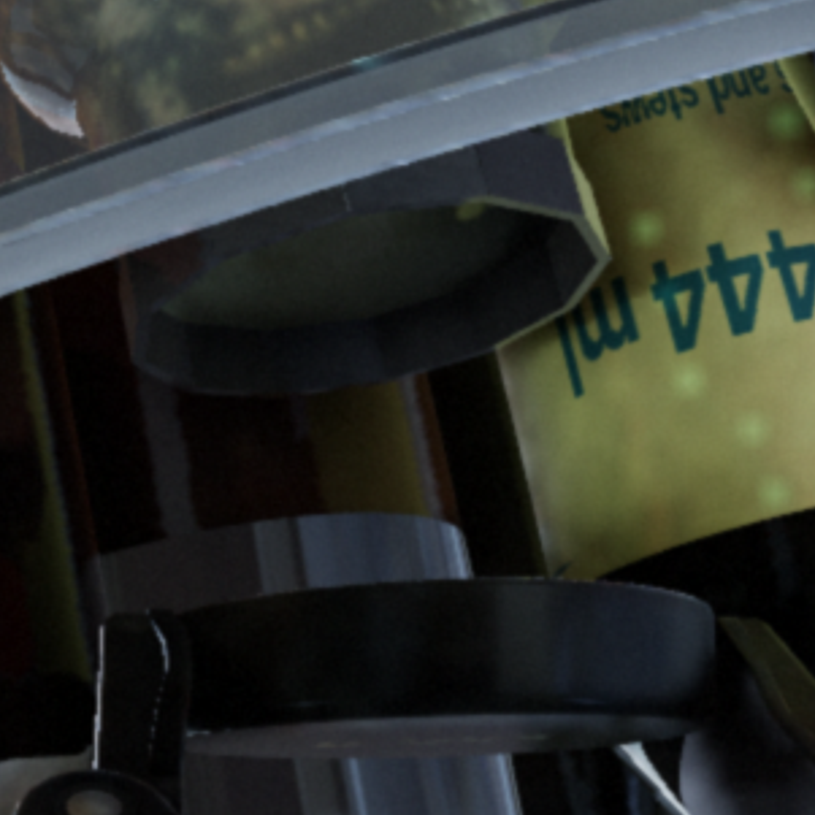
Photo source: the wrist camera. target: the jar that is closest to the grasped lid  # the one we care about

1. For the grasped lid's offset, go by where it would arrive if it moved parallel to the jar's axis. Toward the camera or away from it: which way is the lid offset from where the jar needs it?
Away
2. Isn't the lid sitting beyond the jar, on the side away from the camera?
Yes
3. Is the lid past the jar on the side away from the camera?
Yes
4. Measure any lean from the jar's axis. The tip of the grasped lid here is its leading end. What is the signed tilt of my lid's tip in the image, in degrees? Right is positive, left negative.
9°
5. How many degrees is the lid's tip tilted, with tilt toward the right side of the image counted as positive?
9°
